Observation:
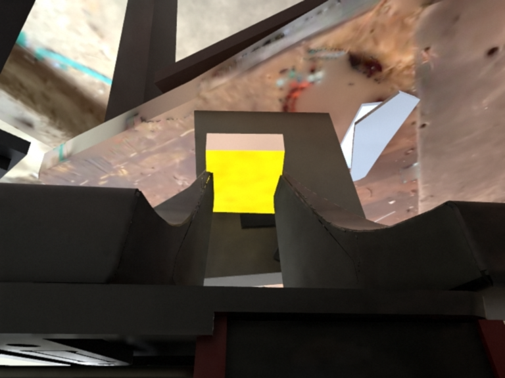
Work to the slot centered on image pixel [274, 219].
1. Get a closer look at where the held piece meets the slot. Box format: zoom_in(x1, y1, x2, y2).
zoom_in(110, 80, 330, 300)
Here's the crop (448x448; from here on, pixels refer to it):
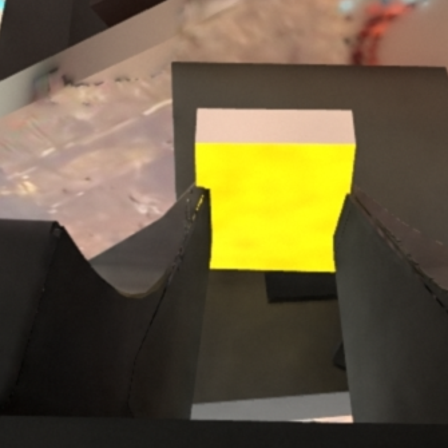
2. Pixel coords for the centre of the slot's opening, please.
(334, 284)
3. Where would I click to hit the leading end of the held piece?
(270, 255)
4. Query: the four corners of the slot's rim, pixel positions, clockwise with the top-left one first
(264, 272), (396, 266), (403, 296), (267, 303)
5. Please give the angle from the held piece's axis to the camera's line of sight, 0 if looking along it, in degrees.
30°
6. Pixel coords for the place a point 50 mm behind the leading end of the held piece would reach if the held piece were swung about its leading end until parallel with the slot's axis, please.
(298, 133)
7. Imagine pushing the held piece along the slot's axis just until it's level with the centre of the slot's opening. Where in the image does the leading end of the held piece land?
(266, 270)
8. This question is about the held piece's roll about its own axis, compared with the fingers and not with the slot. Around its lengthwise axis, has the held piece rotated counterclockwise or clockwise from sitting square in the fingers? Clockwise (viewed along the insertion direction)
counterclockwise
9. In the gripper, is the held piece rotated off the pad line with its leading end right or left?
left
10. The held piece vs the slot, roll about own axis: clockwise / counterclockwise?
clockwise
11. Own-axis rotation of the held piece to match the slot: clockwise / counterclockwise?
counterclockwise
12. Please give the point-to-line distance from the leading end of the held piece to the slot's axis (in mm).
19.3 mm
